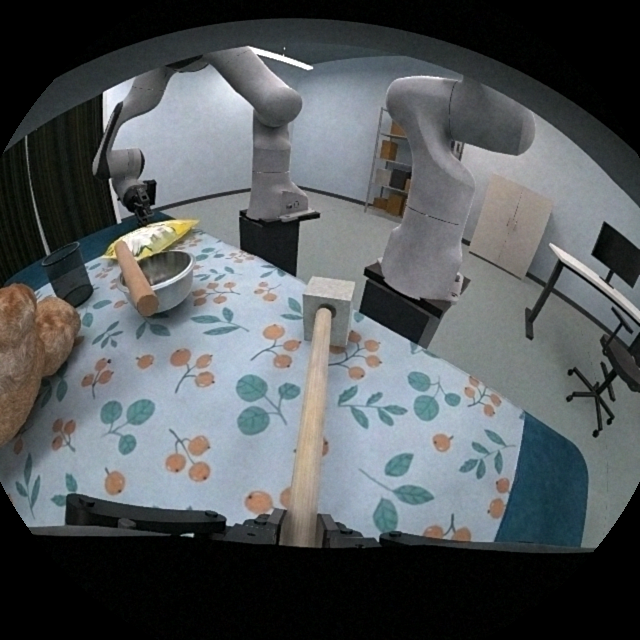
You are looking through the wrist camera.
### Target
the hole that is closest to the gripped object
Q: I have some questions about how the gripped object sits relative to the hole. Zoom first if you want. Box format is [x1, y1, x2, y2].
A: [260, 280, 360, 380]
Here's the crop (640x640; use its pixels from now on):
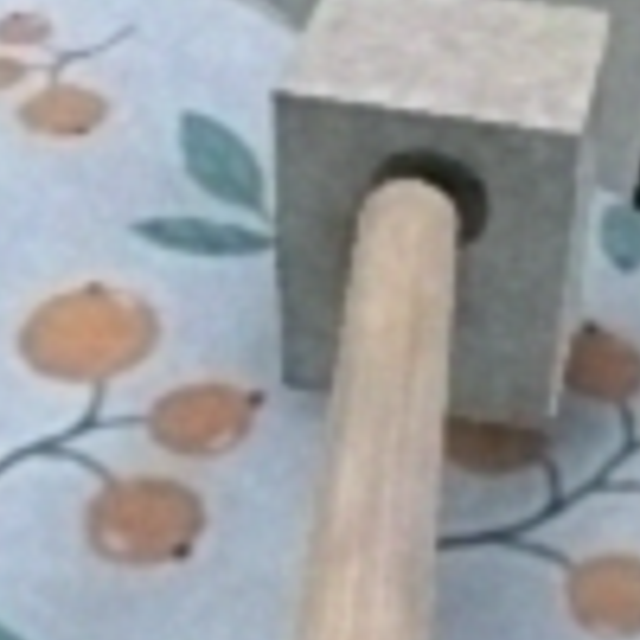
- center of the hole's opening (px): [427, 202]
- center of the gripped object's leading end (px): [408, 219]
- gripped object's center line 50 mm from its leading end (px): [388, 404]
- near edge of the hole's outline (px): [446, 154]
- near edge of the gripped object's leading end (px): [422, 180]
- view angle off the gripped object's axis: 33°
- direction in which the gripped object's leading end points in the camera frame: [0.07, -0.56, 0.82]
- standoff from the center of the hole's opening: 5.6 mm
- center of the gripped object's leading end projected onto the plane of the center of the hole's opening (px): [415, 201]
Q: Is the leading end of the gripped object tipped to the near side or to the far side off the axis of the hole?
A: far side
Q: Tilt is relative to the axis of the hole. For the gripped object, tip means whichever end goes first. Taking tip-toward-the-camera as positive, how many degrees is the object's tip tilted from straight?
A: -6 degrees
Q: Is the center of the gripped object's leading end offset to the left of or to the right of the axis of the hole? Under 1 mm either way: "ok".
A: left
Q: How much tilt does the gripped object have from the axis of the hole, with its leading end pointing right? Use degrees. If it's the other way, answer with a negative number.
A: -8
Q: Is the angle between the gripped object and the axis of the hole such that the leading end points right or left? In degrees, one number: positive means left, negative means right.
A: 8
